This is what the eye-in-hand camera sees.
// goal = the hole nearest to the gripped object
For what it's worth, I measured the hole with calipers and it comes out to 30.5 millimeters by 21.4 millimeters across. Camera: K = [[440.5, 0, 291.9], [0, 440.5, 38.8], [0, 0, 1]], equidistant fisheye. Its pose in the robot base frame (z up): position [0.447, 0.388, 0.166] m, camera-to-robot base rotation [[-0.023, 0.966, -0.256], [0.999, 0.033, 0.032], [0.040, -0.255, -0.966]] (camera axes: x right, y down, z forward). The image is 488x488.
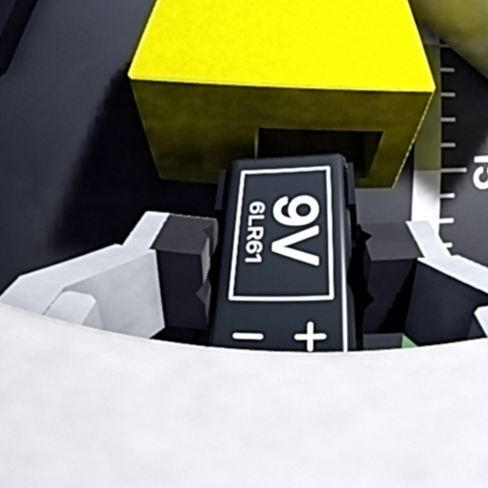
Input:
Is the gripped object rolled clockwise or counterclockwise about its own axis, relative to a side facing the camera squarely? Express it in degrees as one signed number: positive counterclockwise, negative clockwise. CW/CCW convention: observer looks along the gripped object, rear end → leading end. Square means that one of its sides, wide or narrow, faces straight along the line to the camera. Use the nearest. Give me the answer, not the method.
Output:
9

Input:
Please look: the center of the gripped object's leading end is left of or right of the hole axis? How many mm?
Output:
left, 5.7 mm

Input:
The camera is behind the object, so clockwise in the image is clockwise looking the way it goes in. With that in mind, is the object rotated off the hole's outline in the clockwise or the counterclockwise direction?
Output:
It's rotated off in the counterclockwise direction.

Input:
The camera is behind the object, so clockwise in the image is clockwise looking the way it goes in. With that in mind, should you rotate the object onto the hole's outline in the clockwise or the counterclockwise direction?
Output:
Rotate it in the clockwise direction.

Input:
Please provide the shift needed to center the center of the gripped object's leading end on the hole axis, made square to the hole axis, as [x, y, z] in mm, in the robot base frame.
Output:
[1.6, 6.0, -2.2]

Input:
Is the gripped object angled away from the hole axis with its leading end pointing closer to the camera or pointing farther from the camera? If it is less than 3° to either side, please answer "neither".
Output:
neither

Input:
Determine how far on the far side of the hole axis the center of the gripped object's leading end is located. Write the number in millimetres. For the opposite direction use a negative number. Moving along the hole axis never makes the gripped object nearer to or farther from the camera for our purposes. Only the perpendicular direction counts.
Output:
-3.1

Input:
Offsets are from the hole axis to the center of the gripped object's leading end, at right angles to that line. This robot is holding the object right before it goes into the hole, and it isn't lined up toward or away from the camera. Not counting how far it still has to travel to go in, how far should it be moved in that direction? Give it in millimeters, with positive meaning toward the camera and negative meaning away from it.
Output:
-3.1 mm

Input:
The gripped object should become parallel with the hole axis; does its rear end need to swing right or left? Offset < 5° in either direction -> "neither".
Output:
neither

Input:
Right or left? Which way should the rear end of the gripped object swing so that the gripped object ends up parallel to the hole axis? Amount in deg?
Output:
right, 1°

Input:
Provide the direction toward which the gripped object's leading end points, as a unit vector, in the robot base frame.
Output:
[-0.83, 0.03, -0.56]

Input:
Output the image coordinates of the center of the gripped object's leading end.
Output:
(292, 173)

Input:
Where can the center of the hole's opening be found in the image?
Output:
(315, 155)

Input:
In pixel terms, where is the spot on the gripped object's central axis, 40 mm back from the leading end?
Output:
(287, 341)

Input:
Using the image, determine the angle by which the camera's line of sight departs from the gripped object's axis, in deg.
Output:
58°

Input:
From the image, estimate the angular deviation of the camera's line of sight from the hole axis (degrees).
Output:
56°

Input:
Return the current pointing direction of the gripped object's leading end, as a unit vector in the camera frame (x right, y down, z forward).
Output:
[0.02, -0.65, 0.76]

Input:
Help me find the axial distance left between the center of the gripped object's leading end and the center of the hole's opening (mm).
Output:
7.2 mm

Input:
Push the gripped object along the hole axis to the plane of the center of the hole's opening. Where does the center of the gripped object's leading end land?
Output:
(292, 149)

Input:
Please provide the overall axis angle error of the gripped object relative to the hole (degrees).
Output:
1°
